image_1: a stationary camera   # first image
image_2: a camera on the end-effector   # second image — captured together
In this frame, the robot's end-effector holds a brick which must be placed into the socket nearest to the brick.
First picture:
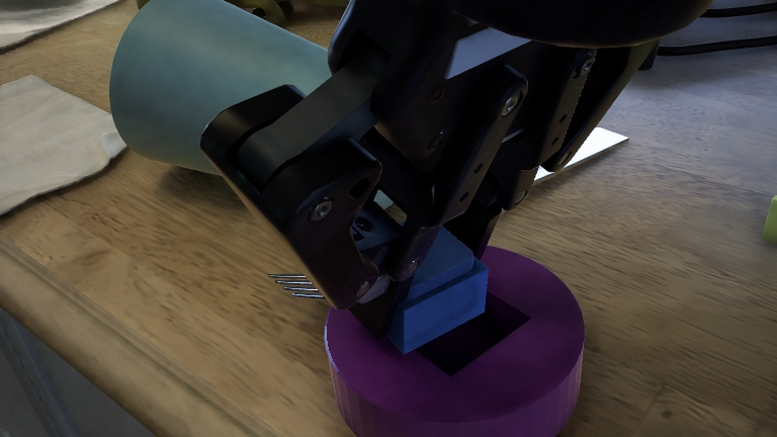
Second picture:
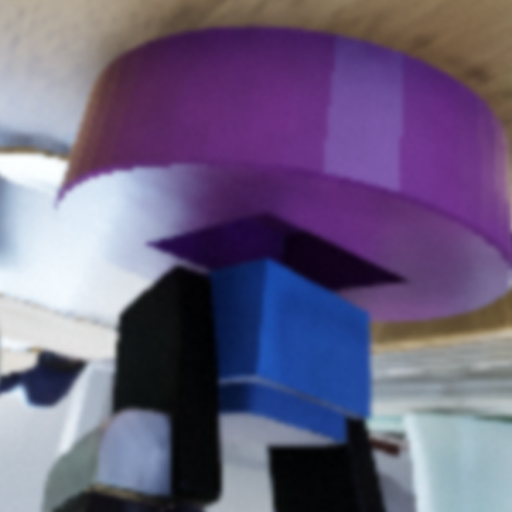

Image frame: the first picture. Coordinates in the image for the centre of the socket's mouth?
(451, 318)
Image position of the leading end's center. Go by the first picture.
(415, 303)
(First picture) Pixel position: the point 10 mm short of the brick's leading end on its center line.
(415, 281)
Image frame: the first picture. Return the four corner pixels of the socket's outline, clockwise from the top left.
(374, 319), (452, 269), (531, 318), (451, 377)
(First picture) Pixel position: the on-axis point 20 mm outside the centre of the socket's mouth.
(449, 271)
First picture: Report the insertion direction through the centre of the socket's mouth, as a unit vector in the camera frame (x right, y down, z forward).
[0.09, 0.82, 0.57]
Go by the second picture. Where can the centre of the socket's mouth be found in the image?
(272, 262)
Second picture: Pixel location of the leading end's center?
(258, 299)
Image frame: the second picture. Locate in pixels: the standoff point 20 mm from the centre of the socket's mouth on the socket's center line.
(257, 375)
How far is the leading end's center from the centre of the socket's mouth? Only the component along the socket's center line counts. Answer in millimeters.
4 mm
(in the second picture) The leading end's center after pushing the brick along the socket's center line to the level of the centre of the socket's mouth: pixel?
(261, 277)
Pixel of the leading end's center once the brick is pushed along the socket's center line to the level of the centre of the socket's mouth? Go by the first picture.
(416, 313)
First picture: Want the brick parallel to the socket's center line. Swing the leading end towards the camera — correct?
yes
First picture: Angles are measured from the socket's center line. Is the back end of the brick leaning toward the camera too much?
Yes
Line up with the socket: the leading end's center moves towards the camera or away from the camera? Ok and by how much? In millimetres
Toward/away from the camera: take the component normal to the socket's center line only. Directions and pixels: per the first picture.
4 mm towards
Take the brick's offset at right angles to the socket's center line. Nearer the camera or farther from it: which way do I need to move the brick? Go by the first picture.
Nearer the camera.
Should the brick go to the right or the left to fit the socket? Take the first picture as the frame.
It should go to the right.
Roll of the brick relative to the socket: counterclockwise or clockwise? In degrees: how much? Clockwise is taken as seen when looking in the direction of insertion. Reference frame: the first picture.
6° clockwise
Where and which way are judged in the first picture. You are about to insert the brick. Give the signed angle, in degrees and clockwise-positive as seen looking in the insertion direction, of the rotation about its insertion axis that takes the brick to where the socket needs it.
-6°
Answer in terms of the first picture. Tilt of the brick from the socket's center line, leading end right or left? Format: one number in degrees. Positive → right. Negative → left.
-4
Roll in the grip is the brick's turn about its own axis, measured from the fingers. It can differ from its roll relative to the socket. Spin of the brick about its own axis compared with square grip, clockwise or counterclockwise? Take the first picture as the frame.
clockwise
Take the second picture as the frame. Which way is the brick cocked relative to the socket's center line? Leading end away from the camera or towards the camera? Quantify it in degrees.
5° away
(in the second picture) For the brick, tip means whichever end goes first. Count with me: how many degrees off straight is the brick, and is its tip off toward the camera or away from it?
5 degrees, away from the camera.
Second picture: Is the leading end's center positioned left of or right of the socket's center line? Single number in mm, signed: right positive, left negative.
-2
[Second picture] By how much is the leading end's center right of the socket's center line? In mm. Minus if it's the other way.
-2
